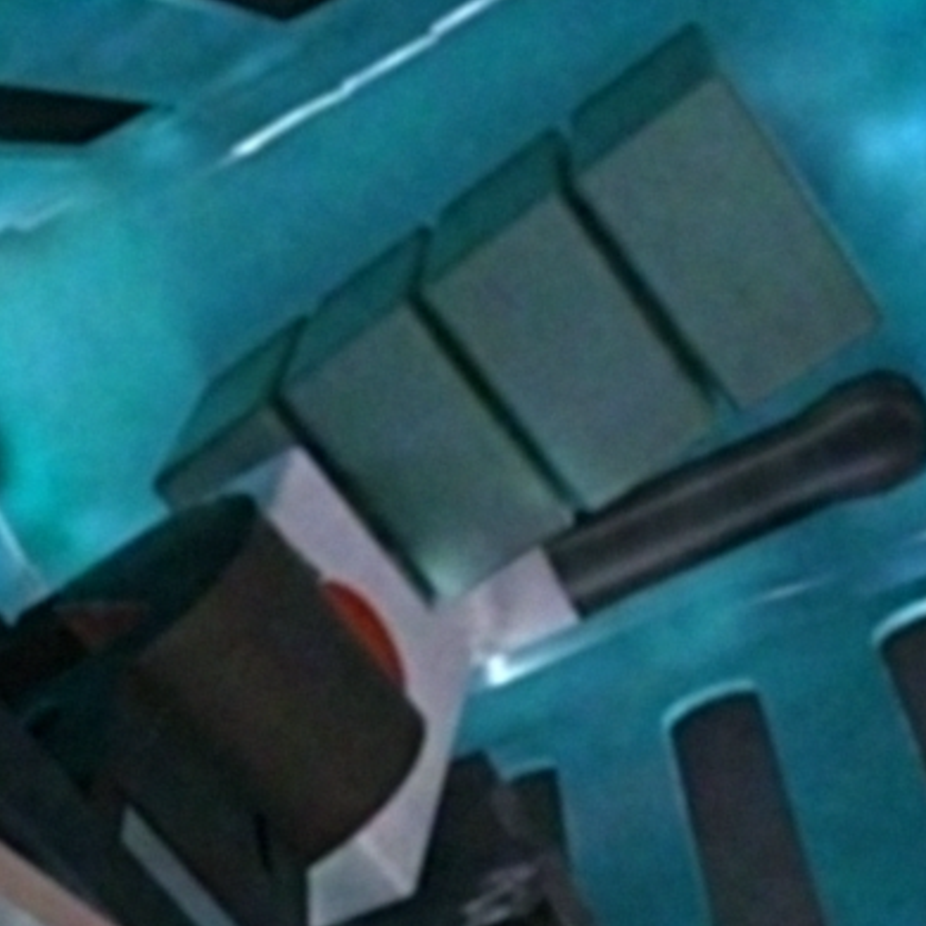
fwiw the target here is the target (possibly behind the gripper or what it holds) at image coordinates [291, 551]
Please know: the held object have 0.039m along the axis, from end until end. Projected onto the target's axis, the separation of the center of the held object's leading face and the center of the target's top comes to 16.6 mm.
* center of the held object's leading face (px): [321, 591]
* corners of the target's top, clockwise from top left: [143, 487], [262, 400], [437, 614], [317, 690]
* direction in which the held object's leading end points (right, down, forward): [0.25, -0.59, 0.77]
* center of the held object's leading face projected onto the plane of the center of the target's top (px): [338, 534]

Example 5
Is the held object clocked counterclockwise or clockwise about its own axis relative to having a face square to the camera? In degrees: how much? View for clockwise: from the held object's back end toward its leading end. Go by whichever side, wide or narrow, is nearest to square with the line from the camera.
35.3° clockwise

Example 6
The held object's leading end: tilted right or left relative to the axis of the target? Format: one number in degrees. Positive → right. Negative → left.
3.0

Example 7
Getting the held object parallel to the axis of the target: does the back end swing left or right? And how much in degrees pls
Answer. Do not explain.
3.0° right

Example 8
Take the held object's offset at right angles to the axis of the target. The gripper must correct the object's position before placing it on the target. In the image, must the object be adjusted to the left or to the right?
To the left

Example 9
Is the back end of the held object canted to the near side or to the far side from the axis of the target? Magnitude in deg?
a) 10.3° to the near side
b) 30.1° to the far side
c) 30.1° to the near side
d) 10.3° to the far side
d

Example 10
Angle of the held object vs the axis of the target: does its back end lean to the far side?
yes

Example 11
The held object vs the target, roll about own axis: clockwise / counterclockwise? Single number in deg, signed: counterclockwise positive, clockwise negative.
-2.7

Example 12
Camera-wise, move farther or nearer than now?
Farther

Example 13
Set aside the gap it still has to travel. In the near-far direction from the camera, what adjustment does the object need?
Move it farther from the camera.
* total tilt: 10.8°
